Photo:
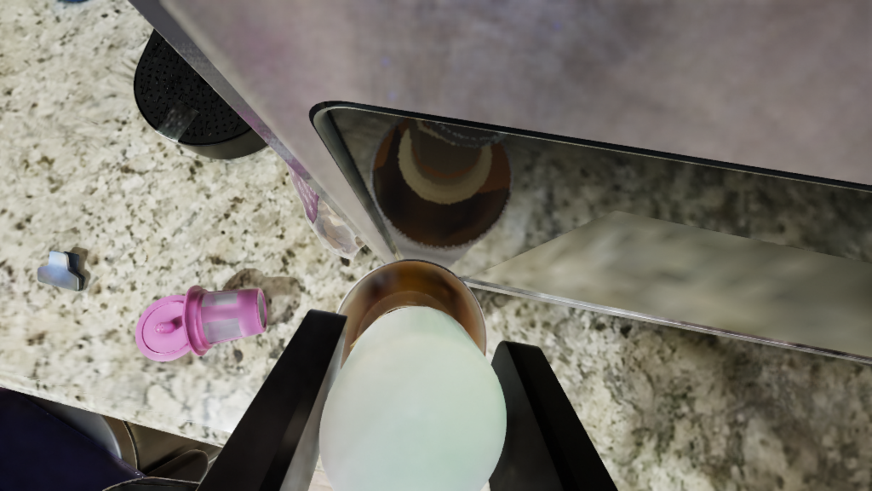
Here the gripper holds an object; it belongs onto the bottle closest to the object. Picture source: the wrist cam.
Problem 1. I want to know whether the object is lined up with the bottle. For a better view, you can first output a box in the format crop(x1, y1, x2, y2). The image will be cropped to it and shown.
crop(290, 261, 520, 491)
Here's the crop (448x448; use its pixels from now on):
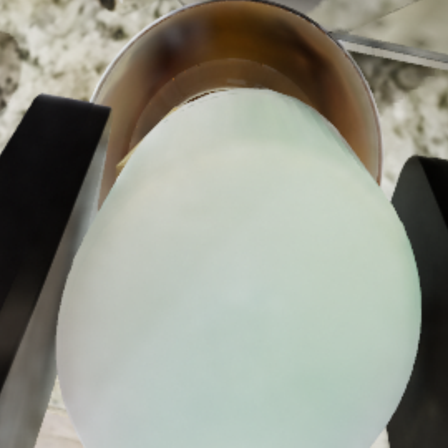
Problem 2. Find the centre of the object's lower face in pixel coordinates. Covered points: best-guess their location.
(239,219)
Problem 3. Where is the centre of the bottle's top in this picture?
(212,205)
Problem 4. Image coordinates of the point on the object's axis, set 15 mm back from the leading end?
(249,270)
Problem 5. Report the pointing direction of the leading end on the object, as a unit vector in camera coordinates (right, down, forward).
[-0.13, 0.06, 0.99]
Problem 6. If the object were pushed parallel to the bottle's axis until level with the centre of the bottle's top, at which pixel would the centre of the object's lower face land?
(240,213)
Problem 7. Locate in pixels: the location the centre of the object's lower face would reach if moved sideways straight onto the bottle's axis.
(210,211)
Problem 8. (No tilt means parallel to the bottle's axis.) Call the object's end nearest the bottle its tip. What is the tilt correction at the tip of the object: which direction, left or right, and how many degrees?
Right, 5°
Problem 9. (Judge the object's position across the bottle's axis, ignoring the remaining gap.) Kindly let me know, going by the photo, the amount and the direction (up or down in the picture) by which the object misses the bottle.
Down, 0.9 mm
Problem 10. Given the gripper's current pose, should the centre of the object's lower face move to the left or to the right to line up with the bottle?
Left
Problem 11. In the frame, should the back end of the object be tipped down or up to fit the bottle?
up
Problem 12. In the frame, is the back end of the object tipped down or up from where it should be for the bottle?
down
